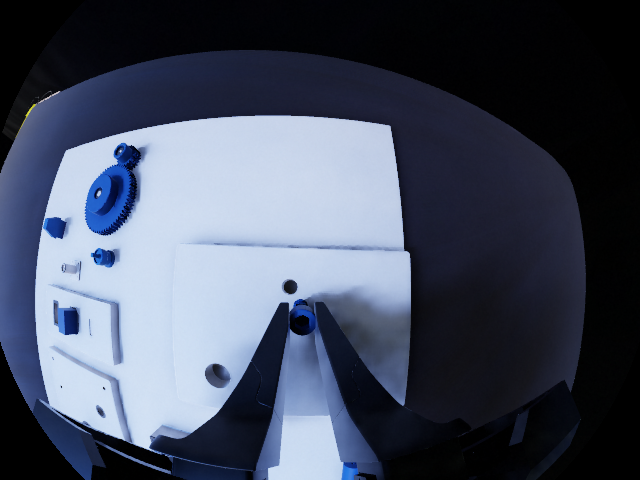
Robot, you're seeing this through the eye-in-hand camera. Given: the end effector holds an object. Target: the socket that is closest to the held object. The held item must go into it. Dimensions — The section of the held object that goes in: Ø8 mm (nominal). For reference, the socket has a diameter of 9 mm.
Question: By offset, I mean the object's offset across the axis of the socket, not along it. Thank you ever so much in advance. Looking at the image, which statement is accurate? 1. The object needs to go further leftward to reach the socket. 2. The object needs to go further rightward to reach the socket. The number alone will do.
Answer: 1

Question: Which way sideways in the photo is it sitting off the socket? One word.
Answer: right

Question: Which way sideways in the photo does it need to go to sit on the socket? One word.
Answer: left

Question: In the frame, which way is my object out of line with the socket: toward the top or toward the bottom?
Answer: bottom

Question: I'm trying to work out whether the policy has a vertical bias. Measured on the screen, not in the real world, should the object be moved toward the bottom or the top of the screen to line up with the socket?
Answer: Top

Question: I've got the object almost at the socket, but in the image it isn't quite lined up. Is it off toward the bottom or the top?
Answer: bottom

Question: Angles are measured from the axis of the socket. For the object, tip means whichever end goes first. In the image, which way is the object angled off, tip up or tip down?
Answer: Tip up

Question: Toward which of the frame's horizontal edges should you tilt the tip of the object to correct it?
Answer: Toward the bottom edge

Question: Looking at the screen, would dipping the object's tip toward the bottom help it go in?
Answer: Yes
